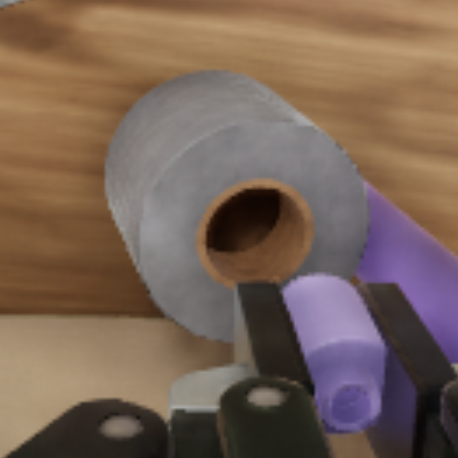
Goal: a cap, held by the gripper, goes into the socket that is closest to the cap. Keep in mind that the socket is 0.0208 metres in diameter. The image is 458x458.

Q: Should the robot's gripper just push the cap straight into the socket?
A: No. Tilt the cap's rear end 9° right and 5° up in the image, pivoting on its leading end. Then push it straight in.

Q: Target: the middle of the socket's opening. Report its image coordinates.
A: (255, 236)

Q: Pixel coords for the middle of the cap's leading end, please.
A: (316, 313)

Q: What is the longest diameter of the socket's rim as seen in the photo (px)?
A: 104 px

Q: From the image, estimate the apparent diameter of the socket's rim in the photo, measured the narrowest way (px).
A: 92 px

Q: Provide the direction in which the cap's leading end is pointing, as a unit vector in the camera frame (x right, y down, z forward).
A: [-0.02, -0.44, 0.90]

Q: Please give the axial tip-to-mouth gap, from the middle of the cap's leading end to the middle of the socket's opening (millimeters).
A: 34.2 mm

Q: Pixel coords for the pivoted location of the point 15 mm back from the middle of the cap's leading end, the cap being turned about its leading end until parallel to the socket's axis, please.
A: (349, 357)

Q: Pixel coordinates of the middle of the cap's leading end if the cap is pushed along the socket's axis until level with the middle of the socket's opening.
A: (256, 236)
